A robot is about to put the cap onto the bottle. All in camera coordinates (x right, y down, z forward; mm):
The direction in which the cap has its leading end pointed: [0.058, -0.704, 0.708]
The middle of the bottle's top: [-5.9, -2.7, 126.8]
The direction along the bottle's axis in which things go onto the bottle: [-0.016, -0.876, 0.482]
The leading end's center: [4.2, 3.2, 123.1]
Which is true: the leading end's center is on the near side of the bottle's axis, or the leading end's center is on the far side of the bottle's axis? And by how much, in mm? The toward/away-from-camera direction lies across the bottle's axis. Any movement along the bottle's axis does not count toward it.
0.5 mm to the near side

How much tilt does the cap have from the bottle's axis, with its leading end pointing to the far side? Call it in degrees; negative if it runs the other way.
16

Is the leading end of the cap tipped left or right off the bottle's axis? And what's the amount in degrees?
4° right

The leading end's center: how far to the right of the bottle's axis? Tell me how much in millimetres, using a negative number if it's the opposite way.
10.0
